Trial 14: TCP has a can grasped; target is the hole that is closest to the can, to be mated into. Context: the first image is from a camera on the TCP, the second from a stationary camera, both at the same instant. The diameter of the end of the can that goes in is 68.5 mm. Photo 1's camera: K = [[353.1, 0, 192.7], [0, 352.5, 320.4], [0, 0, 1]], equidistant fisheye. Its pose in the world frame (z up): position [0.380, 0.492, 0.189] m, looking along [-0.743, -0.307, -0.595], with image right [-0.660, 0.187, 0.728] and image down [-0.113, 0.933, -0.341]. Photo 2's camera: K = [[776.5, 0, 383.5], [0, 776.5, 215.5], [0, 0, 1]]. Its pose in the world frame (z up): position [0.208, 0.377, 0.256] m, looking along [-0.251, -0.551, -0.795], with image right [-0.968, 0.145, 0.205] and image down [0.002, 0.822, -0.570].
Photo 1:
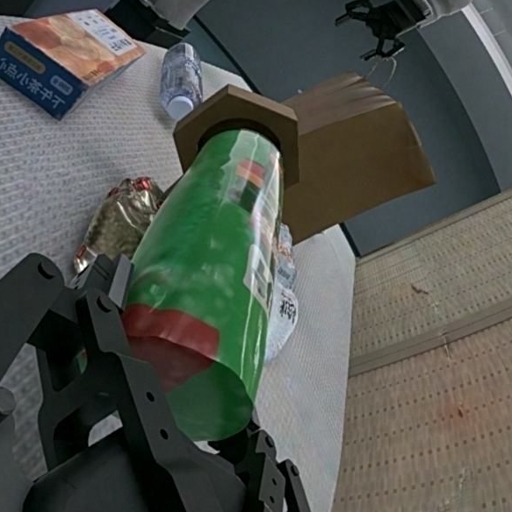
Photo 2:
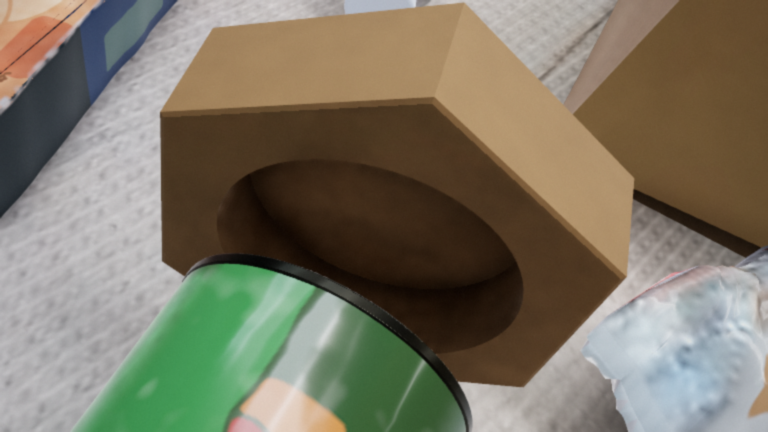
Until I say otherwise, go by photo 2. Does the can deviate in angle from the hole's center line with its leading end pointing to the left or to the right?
Right

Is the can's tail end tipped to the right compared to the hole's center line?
No

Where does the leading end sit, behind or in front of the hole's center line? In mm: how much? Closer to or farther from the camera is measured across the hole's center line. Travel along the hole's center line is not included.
2.4 mm in front

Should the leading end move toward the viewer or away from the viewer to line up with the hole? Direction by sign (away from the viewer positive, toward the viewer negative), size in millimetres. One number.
2.4

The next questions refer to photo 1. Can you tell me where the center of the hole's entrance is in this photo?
[239, 157]

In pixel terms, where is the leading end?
[240, 169]

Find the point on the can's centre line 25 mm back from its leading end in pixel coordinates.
[235, 182]

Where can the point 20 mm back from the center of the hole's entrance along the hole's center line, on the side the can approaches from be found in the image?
[239, 168]

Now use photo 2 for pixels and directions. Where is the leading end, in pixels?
[322, 363]

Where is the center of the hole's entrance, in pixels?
[365, 270]

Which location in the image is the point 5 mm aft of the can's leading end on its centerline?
[311, 383]

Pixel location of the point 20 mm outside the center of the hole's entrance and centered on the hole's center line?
[341, 342]

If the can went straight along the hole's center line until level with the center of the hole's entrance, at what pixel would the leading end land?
[357, 261]

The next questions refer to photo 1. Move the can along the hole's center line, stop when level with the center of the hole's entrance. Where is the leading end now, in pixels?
[239, 154]

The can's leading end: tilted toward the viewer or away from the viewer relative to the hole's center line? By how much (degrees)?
8° away

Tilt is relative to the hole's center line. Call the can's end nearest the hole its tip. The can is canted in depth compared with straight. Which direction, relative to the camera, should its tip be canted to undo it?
Toward the camera
